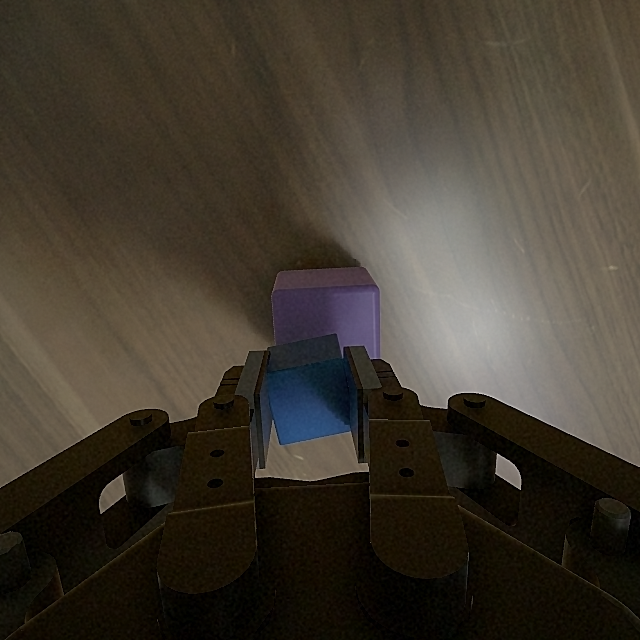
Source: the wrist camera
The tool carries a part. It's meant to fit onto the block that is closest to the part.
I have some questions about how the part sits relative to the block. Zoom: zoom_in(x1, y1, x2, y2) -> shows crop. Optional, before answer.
zoom_in(190, 250, 410, 470)
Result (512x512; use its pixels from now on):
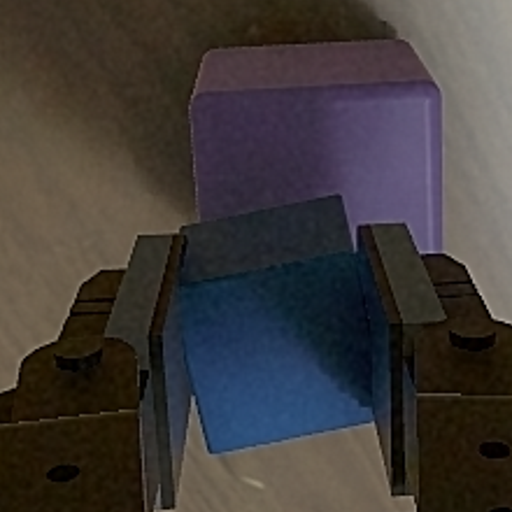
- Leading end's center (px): (276, 284)
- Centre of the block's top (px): (320, 210)
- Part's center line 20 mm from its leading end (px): (279, 340)
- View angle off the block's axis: 20°
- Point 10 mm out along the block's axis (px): (323, 231)
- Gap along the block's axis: 17.2 mm
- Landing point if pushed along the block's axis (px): (276, 243)
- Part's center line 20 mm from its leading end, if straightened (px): (277, 342)
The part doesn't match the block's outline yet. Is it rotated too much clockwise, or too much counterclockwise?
It's rotated too much counterclockwise.
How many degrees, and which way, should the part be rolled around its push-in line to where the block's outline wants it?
9° clockwise.
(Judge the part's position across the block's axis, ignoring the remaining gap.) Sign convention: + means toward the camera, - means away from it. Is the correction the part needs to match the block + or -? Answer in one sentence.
The correction is +.
